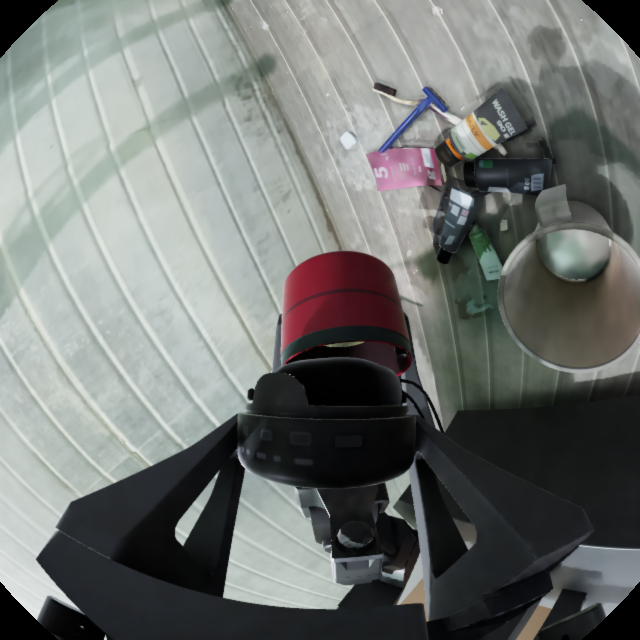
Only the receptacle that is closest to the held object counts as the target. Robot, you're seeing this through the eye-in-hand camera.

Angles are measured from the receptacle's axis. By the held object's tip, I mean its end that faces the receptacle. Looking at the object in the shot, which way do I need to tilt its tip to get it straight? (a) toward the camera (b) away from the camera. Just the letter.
b
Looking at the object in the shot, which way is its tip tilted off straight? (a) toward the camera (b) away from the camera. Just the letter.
a
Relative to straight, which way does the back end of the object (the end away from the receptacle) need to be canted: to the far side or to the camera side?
Camera side
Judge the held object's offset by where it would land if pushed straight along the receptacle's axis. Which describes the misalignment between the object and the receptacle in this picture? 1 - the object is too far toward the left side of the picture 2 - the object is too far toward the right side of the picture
1
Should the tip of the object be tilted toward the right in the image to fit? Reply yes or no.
no
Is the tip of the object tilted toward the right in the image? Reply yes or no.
yes
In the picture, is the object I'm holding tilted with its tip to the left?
No
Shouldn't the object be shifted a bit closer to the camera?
No
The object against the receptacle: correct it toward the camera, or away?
away
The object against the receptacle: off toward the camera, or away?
toward the camera
